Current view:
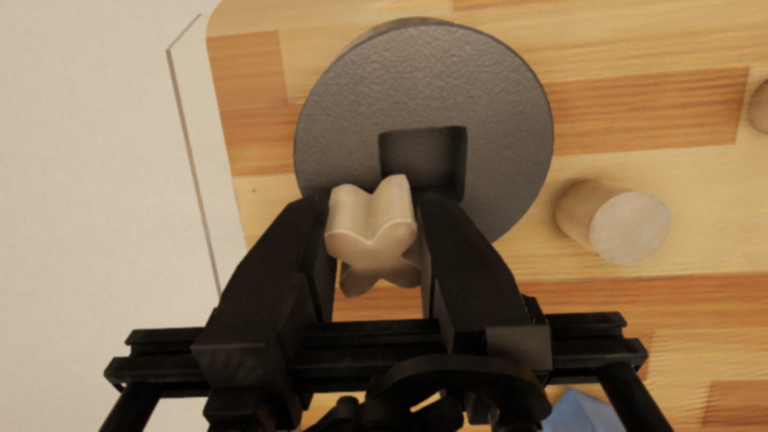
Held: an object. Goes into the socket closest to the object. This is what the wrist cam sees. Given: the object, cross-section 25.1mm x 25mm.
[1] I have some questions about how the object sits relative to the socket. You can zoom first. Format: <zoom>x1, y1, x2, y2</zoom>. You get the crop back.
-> <zoom>190, 90, 530, 430</zoom>
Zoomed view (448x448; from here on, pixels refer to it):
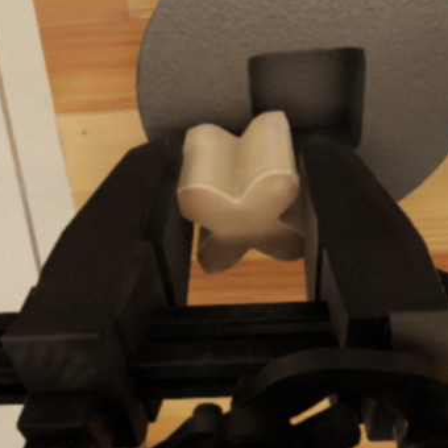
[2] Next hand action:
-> Turn the object 8° clockwise, as seen from its tail end. Shift the object 0.017 m right and 0.012 m towards the camera. Then guide it straight in.
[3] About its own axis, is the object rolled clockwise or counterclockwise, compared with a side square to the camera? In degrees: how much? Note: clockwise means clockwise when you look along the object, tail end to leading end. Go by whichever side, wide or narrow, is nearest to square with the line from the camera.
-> 13° counterclockwise
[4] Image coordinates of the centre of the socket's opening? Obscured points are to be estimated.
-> (306, 105)
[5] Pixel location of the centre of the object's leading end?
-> (245, 158)
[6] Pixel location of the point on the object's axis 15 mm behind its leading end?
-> (245, 195)
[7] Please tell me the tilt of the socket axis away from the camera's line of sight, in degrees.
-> 26
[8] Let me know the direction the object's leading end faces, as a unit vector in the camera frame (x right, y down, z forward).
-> [-0.01, -0.56, 0.83]
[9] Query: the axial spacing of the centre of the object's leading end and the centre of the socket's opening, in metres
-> 0.002
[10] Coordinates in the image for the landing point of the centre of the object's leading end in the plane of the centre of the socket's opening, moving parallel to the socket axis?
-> (245, 154)
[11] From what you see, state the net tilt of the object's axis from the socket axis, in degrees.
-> 2
